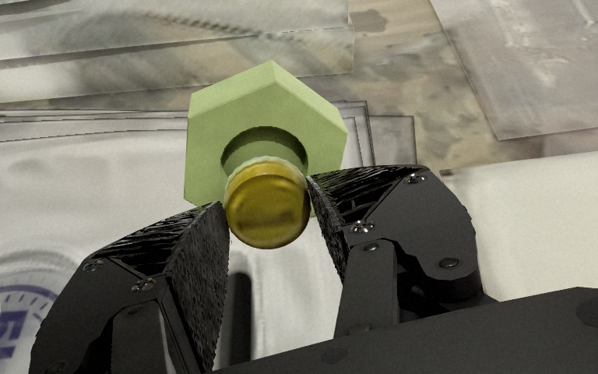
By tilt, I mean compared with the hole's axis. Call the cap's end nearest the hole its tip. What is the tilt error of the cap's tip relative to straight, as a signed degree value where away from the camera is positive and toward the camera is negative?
+6.2°

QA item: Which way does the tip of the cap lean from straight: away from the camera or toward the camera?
The tip leans 6.2° away from the camera.

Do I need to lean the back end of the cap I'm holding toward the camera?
No.

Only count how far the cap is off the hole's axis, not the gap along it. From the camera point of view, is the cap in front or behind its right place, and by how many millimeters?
Behind, 1.6 mm
